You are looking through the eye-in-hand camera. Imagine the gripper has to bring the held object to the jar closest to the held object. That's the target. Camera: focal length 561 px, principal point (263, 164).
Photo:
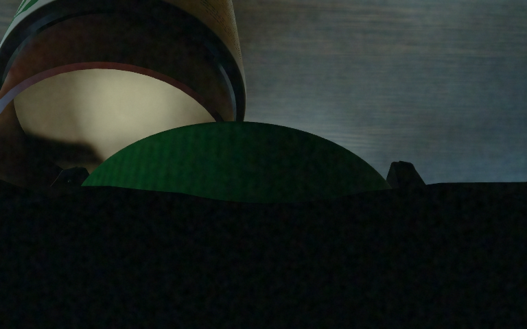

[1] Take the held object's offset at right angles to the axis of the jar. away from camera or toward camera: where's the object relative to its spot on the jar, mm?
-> toward camera, 4.8 mm
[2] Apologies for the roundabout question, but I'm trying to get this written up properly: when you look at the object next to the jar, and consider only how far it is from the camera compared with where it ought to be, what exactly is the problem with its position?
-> It's too close to the camera
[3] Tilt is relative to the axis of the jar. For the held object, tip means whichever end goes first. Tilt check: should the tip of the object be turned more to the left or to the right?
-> left
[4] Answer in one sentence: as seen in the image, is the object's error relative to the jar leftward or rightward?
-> Its error is rightward.
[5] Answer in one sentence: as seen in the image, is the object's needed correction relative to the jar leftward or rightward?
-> Its needed correction is leftward.
